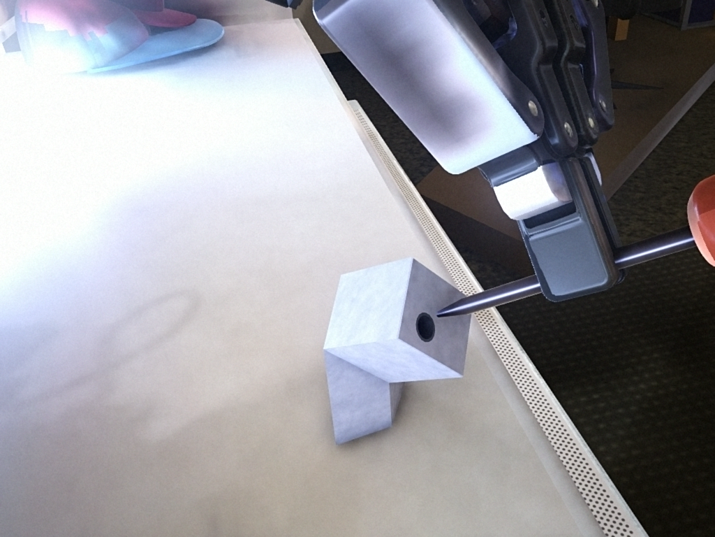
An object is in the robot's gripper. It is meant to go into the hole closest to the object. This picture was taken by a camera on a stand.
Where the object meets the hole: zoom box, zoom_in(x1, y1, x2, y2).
zoom_in(400, 250, 510, 360)
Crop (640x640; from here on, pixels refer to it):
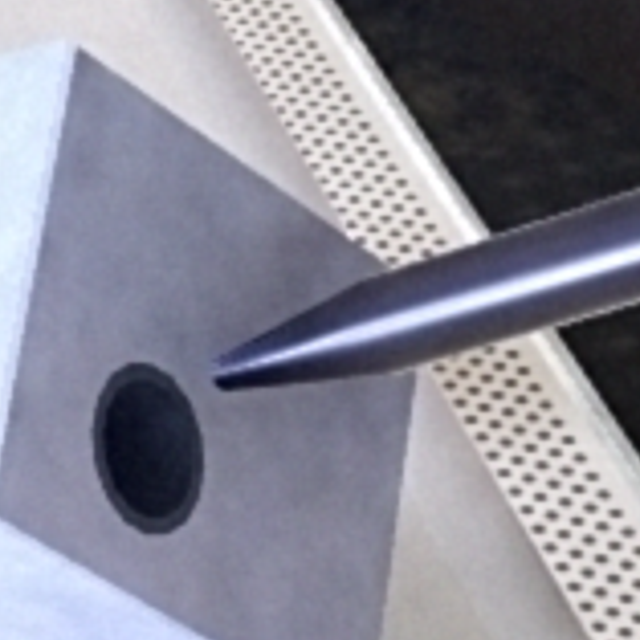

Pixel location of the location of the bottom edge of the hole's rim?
[160, 519]

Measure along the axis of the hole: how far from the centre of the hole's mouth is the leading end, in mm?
1 mm

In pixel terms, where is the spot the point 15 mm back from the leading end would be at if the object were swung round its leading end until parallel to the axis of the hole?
[428, 341]

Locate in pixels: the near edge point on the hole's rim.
[104, 456]

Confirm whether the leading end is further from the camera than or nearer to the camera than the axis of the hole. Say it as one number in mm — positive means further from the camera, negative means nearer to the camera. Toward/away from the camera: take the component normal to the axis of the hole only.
+6

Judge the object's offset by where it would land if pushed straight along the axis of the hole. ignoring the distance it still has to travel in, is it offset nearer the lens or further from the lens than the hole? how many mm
further from the lens, 6 mm

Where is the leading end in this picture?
[221, 375]

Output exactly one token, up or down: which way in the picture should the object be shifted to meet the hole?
down

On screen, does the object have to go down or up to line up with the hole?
Down

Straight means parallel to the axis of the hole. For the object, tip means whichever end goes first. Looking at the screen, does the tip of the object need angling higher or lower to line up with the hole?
Higher

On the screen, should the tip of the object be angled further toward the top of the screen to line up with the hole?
Yes

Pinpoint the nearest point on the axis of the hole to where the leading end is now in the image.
[167, 445]

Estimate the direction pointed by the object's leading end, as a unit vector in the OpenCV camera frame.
[-0.69, 0.29, 0.66]

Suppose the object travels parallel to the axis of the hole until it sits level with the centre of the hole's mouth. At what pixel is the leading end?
[203, 378]

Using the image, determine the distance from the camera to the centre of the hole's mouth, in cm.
22.2 cm

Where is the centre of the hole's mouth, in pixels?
[148, 448]
